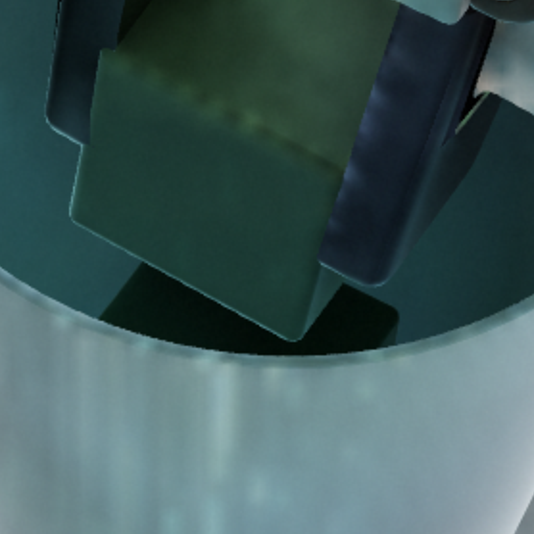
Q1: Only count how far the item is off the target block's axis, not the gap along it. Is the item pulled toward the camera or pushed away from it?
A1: pushed
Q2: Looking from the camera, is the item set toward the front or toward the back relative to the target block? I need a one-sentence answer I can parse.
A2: It is set toward the back.
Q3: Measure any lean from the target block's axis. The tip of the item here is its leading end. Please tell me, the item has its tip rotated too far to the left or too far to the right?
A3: Too far to the left.
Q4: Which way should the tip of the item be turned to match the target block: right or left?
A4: Right
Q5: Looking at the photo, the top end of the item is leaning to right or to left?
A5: right
